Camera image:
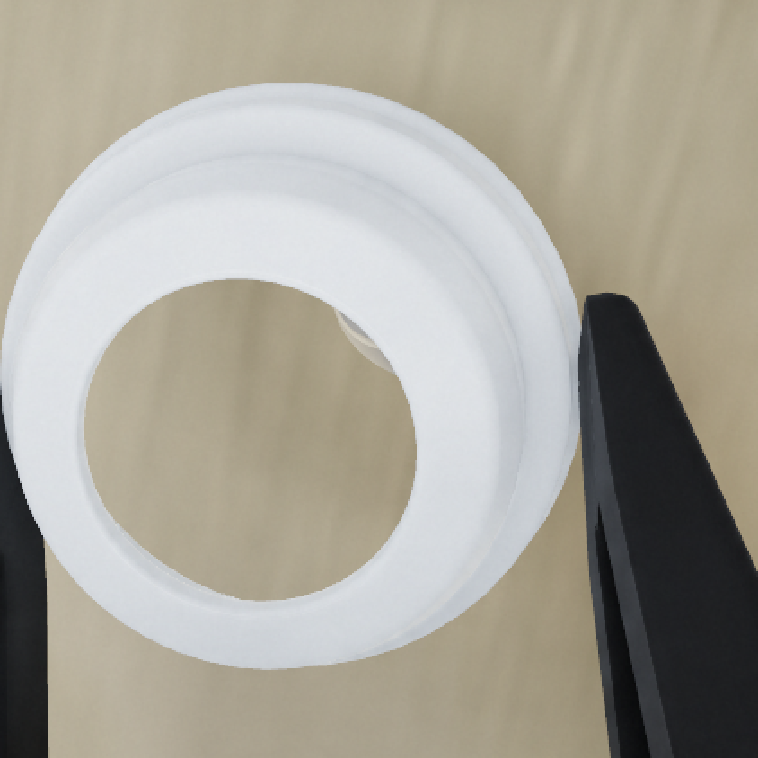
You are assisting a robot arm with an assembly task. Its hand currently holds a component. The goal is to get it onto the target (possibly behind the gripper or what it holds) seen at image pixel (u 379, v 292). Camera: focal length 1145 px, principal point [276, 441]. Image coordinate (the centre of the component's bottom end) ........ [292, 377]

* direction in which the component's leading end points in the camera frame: [0.16, -0.28, 0.95]
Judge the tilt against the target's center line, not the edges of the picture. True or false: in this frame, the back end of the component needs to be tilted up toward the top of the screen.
True
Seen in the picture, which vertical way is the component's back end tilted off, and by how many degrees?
Down, 8°
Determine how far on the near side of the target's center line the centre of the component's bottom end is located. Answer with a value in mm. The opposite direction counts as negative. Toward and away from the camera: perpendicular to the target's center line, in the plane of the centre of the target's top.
-7.1
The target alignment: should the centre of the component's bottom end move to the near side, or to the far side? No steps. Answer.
near side
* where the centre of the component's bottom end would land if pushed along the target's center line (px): [330, 362]
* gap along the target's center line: 11.3 mm
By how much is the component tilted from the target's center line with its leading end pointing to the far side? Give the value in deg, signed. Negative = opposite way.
9
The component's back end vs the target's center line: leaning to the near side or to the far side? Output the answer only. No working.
near side
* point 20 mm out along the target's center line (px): [313, 309]
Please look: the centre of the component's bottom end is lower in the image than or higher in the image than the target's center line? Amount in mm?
5.0 mm lower
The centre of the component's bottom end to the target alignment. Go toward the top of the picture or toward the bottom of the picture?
up
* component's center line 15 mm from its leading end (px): [264, 421]
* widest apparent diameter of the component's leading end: 564 px
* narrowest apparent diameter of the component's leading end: 541 px
